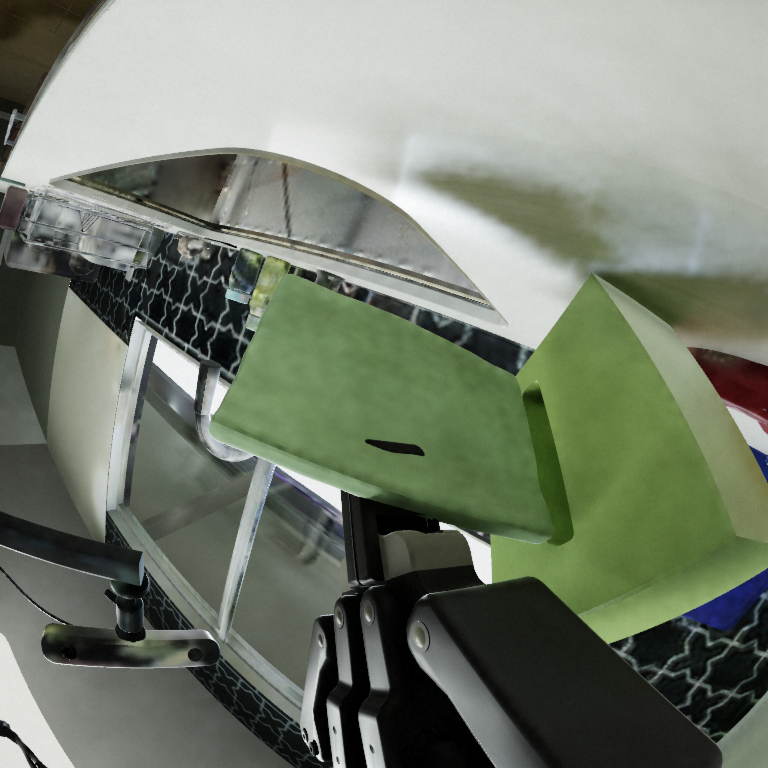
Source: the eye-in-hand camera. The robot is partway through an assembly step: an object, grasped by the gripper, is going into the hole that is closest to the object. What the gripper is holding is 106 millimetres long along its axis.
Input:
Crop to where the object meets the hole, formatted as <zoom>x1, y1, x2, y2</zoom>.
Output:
<zoom>210, 190, 650, 630</zoom>
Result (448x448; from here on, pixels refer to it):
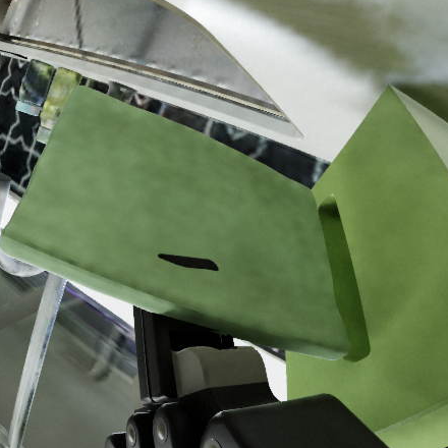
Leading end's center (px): (324, 268)
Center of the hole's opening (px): (337, 270)
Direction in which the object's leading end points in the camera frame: [0.89, 0.37, 0.26]
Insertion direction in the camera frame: [0.93, 0.34, 0.15]
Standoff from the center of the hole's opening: 6.7 mm
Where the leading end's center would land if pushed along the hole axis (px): (338, 272)
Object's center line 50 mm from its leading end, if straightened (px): (200, 225)
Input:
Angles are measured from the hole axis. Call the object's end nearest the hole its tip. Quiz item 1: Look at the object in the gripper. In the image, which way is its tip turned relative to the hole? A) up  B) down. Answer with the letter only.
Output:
B
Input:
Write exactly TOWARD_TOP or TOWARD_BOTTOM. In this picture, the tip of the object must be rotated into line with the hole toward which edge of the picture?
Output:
TOWARD_TOP
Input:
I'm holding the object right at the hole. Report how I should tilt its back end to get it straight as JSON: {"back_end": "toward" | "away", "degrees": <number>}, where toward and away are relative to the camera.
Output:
{"back_end": "away", "degrees": 6}
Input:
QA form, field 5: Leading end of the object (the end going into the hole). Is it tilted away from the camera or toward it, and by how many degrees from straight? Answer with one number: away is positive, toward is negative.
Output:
6°
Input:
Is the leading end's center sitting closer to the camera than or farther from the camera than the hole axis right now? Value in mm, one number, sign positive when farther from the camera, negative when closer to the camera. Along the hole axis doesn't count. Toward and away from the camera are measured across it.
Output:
-0.7
